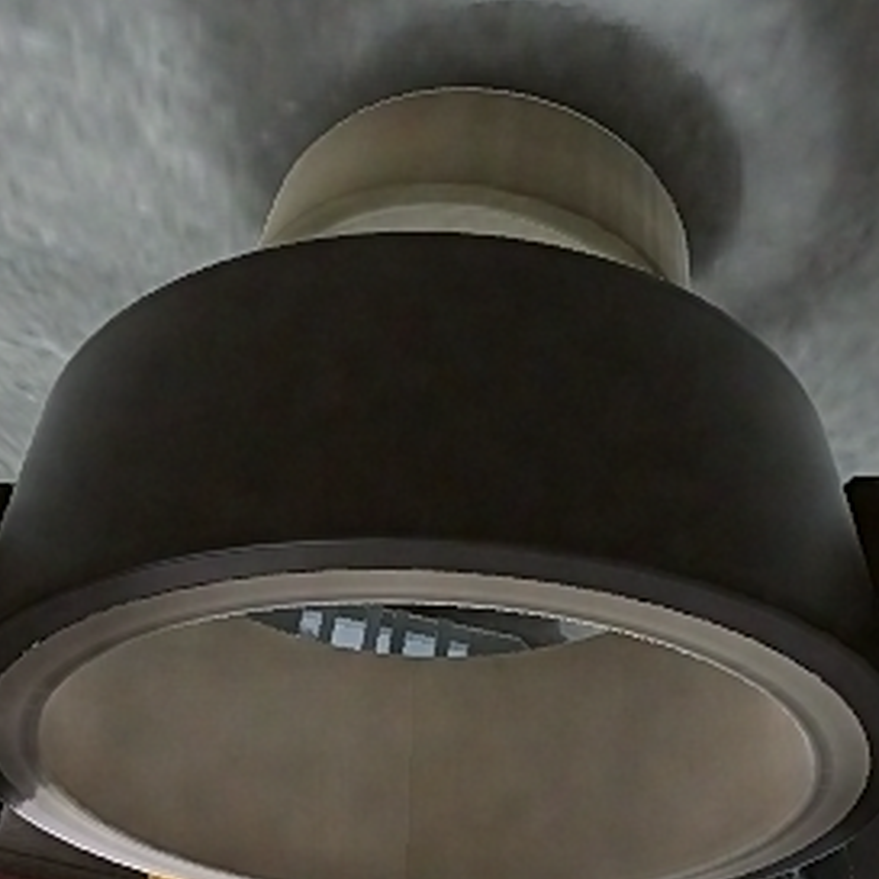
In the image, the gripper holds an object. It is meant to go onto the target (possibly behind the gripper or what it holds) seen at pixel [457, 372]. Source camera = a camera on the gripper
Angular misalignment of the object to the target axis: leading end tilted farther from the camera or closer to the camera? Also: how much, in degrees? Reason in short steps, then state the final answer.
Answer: If it were straight, the object would be seen about 55° from end-on
It's seen about 57° from end-on
Its tail end leans 57 - 55 = 2° farther from the camera, so its leading end points closer to the camera
So: closer, 2 degrees
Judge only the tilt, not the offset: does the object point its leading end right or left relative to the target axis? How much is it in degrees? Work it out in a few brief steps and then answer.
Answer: Leading end at (427, 513)
10 mm back along its center line: (422, 663)
If it were straight, that would be at (404, 658)
The difference has a component of 18.4 px right
At about 17.58 px/mm, that's 18.4 / 17.58 = 1.0 mm
Its tail end leans asin(1.0 / 10) = 6° that way, so its leading end points left
So: left, 6 degrees
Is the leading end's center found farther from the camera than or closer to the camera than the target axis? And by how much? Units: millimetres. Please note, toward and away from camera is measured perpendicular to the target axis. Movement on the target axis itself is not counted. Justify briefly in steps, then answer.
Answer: Leading end at (427, 513), target at (457, 372)
Gap along the axis ≈ 10.8 mm
Pushed straight on, it lands at (446, 388)
Its miss has a component of 17.4 px farther from the camera
Scale that way ≈ 9.49 px/mm
Offset = 17.4 / 9.49 = 1.8 mm
So: farther, 1.8 mm
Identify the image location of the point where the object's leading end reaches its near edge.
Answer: (469, 227)
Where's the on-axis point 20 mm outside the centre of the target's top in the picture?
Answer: (419, 632)
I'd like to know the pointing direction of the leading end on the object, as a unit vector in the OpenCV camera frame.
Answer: [0.05, -0.71, 0.71]
